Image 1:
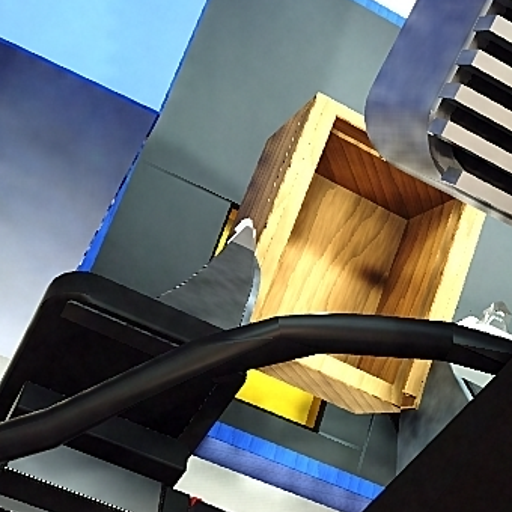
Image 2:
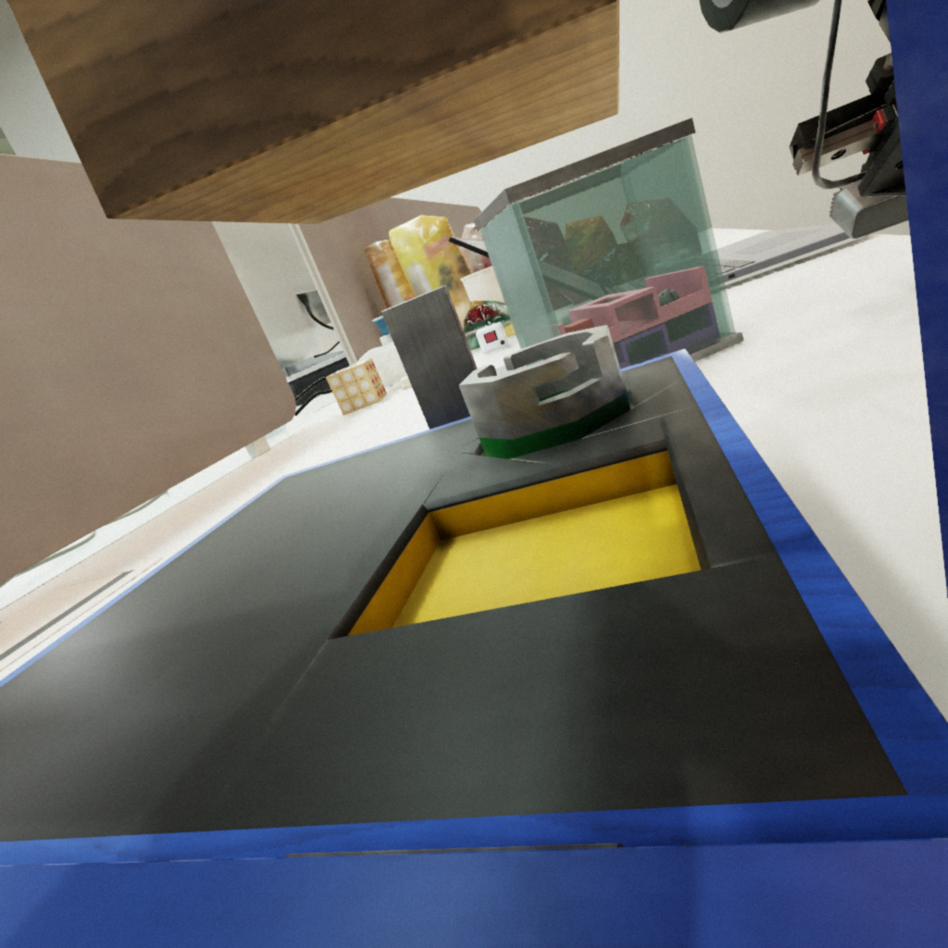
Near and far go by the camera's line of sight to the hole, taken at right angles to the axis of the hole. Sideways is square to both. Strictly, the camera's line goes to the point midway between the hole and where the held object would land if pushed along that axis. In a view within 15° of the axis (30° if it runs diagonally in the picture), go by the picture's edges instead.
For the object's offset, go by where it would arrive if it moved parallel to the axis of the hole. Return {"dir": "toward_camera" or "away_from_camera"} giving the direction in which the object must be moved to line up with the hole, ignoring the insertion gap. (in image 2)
{"dir": "away_from_camera"}
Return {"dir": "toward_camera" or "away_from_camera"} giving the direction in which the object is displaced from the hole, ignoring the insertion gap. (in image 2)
{"dir": "toward_camera"}
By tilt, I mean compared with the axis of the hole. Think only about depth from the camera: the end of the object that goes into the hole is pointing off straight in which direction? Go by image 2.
Away from the camera
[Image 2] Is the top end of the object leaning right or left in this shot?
Right.
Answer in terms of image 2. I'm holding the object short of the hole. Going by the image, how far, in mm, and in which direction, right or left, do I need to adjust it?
3.2 mm, left
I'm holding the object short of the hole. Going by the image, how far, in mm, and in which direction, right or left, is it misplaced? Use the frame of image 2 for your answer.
3.2 mm, right
